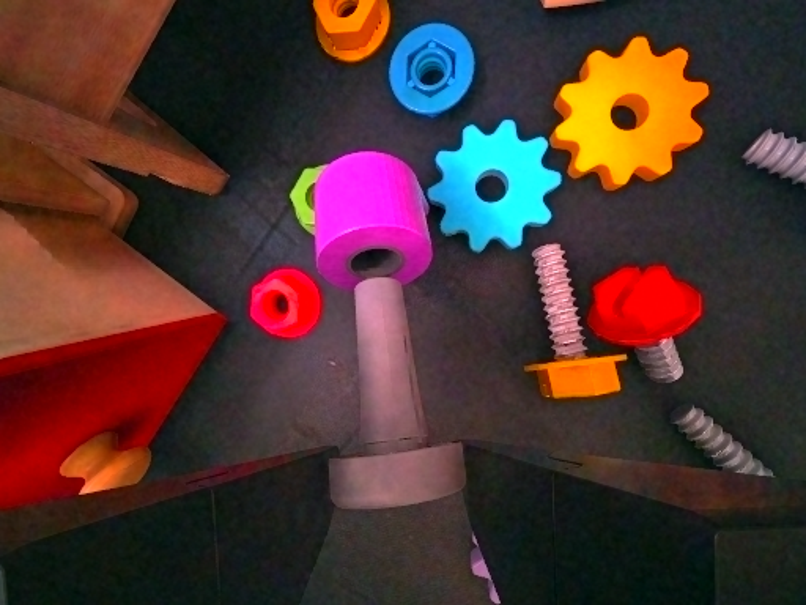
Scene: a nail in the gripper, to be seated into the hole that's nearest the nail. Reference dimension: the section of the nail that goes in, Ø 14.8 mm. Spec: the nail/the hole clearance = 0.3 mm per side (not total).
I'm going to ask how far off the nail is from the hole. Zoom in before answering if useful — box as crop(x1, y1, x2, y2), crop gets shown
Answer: crop(220, 250, 480, 510)
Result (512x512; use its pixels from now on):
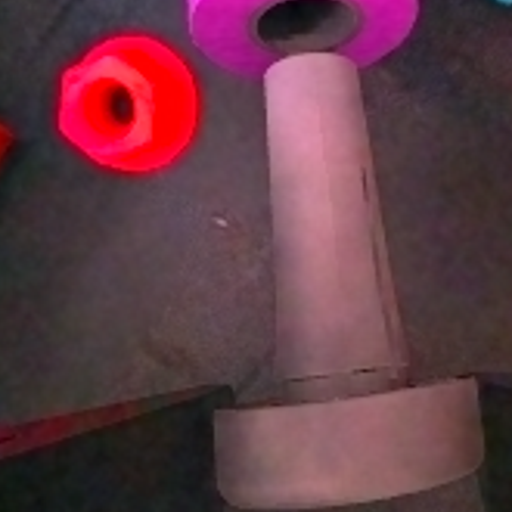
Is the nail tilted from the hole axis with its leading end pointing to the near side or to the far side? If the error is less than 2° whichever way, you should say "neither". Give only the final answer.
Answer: Near side
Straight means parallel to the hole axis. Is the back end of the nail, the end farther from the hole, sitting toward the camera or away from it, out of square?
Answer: Away from it
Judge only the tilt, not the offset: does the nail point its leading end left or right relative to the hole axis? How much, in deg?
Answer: 1° right
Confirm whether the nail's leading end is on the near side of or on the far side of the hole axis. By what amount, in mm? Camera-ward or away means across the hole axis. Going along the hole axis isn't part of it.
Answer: 1.8 mm to the far side
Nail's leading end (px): (311, 71)
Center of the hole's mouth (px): (306, 25)
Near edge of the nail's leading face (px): (308, 51)
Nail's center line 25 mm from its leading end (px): (328, 234)
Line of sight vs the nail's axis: 65°
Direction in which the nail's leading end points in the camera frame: [-0.12, -0.92, 0.37]
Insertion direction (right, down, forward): [-0.14, -0.88, 0.45]
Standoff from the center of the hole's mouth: 7.2 mm
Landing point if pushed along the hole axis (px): (306, 32)
